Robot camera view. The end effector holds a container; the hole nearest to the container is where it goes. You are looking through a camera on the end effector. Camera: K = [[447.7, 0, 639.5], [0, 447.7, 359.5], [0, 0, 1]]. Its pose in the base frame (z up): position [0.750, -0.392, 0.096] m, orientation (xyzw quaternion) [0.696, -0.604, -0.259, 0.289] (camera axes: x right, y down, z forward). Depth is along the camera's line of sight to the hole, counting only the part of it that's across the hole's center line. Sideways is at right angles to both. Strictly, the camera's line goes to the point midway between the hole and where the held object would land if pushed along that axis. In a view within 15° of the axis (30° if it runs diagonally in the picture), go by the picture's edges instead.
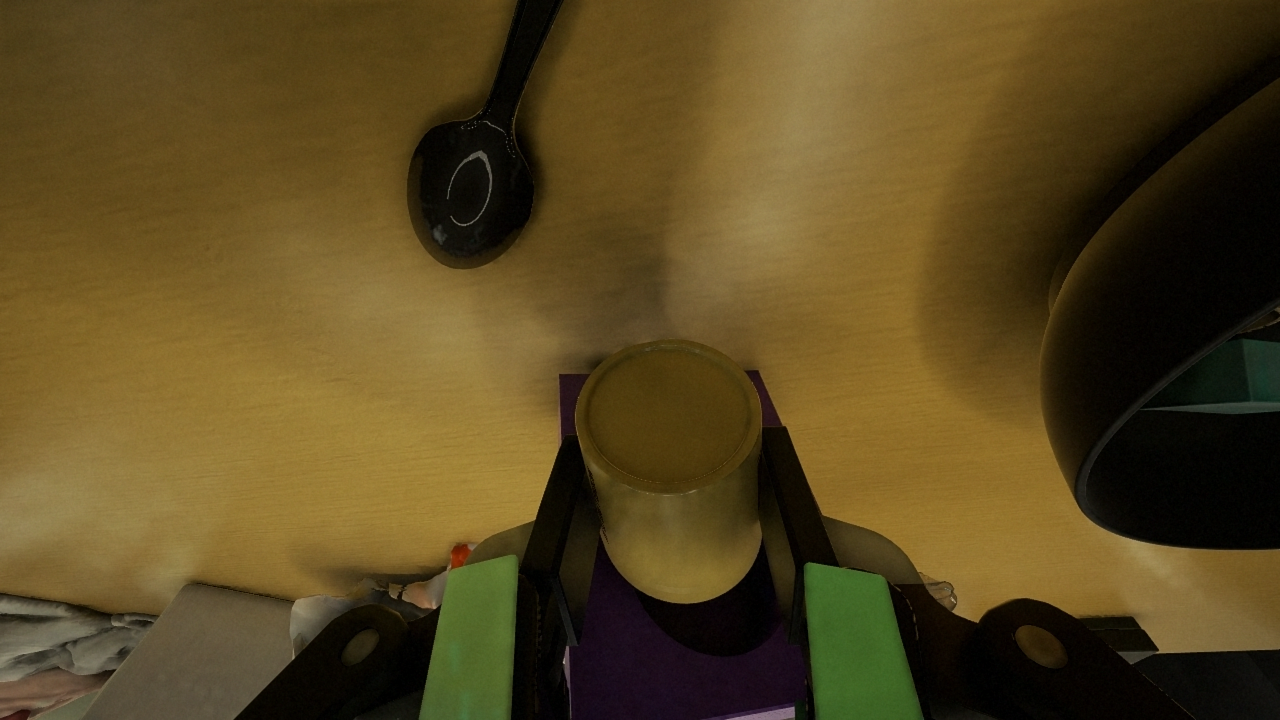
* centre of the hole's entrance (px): [708, 556]
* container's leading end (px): [679, 512]
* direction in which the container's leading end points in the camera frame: [0.12, 0.68, 0.73]
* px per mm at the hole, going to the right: 3.6
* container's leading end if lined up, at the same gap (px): [719, 539]
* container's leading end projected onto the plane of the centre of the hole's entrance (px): [671, 530]
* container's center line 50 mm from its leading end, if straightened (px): [728, 402]

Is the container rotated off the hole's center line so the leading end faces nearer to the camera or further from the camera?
further

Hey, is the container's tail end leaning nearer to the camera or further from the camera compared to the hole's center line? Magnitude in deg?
nearer, 9 degrees

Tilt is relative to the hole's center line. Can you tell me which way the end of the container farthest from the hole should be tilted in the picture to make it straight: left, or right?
Right

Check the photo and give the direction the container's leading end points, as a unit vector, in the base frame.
[-0.97, -0.25, -0.02]

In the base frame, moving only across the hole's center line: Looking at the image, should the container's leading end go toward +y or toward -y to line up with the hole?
-y

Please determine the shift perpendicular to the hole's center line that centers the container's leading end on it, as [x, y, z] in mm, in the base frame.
[0.0, -10.8, 6.8]

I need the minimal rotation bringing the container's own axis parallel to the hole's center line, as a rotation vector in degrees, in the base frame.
[0, 1, -15]
